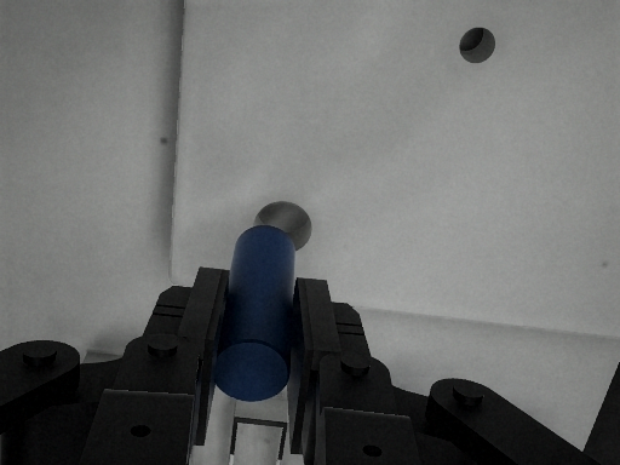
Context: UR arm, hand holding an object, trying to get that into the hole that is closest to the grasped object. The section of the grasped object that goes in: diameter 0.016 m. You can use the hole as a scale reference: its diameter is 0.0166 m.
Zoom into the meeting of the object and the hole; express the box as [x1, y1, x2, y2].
[70, 130, 390, 450]
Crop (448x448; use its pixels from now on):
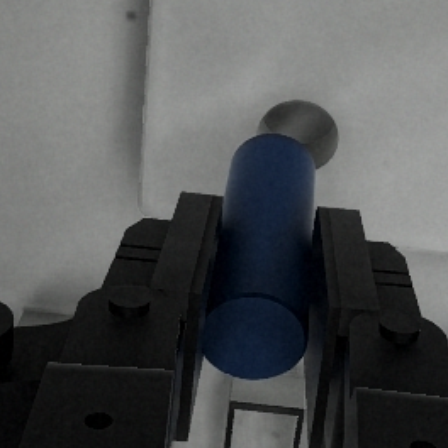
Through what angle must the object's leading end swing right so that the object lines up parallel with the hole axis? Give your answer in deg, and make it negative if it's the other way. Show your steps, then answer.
Leading end at (272, 169)
30 mm back along its center line: (262, 261)
If it were straight, that would be at (262, 257)
The difference has a component of 0.9 px right
At about 6.22 px/mm, that's 0.9 / 6.22 = 0.1 mm
Its rear end leans asin(0.1 / 30) = 0° that way
Answer: 0
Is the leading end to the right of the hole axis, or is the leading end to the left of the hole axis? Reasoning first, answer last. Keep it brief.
Leading end at (272, 169), hole at (297, 137)
Gap along the axis ≈ 20.9 mm
Pushed straight in, it lands at (278, 122)
Its miss has a component of 20.3 px left
Scale that way ≈ 4.85 px/mm
Offset = 20.3 / 4.85 = 4.2 mm
Answer: Left
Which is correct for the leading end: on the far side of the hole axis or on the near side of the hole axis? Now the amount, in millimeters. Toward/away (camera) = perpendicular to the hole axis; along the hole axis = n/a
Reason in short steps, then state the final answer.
Leading end at (272, 169), hole at (297, 137)
Gap along the axis ≈ 20.9 mm
Pushed straight in, it lands at (278, 122)
Its miss has a component of 13.7 px to the near side
Scale that way ≈ 4.33 px/mm
Offset = 13.7 / 4.33 = 3.2 mm
Answer: 3.2 mm to the near side
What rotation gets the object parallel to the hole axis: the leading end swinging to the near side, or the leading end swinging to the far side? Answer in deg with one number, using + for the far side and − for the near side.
1
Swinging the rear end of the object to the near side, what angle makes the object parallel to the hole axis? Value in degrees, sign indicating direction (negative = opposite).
1
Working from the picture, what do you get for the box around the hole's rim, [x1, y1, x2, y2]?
[257, 101, 337, 173]
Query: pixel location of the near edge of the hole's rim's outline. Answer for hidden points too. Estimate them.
(301, 100)
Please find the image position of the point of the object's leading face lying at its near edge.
(276, 132)
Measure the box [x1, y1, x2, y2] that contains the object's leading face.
[230, 132, 315, 206]
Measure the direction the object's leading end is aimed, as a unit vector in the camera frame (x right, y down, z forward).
[0.00, -0.47, 0.88]
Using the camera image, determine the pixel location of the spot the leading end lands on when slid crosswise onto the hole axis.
(293, 186)
